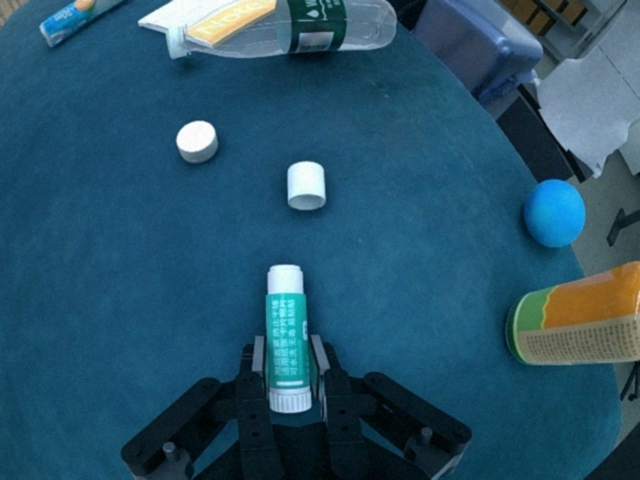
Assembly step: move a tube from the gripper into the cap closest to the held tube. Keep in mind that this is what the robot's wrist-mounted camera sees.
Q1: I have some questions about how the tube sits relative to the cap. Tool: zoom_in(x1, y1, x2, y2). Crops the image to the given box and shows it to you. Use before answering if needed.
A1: zoom_in(130, 110, 410, 390)
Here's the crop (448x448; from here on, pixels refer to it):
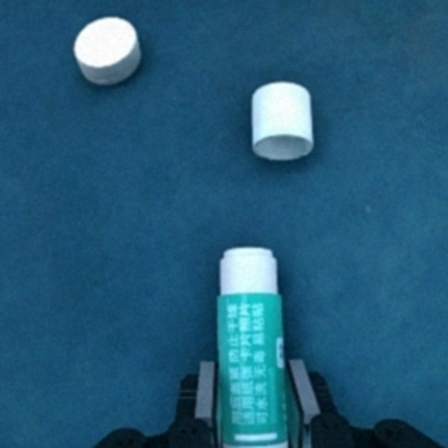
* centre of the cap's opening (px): [282, 148]
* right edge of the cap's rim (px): [309, 147]
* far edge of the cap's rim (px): [282, 158]
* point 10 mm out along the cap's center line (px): [283, 170]
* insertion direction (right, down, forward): [-0.05, -0.95, 0.31]
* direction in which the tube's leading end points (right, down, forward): [-0.05, -0.95, 0.30]
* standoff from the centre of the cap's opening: 43.9 mm
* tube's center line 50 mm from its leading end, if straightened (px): [252, 384]
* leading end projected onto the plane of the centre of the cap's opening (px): [246, 148]
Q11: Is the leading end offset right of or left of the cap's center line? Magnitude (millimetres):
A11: left, 15.0 mm
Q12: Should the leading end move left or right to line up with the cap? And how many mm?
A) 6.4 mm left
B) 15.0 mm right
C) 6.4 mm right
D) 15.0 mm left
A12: B
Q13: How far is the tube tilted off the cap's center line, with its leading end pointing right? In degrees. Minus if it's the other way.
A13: 0
